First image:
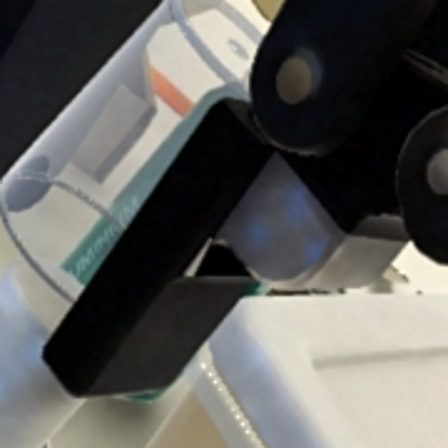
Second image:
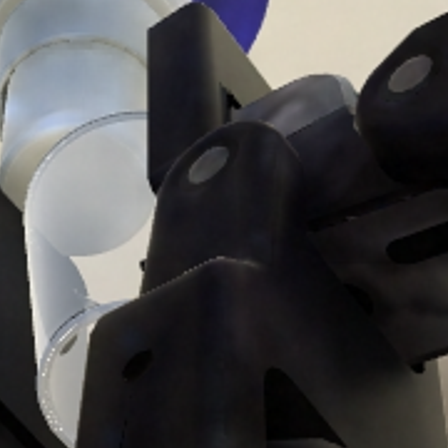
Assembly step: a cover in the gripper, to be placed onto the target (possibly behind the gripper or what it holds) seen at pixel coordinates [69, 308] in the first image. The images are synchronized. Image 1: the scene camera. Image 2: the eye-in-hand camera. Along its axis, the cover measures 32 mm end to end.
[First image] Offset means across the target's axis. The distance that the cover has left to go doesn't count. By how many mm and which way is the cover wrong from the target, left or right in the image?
3 mm left

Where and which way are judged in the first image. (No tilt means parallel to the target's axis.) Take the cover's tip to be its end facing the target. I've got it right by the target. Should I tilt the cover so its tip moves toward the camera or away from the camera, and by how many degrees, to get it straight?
Tip toward the camera, 3°

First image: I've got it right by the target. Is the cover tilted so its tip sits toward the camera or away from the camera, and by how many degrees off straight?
Tip away from the camera, 3°

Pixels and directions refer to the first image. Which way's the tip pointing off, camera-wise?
Away from the camera.

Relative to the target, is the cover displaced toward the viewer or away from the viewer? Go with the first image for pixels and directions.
Away from the viewer

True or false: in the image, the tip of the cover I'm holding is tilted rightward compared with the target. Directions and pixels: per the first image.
True

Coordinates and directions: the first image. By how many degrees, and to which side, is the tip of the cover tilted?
3° to the right
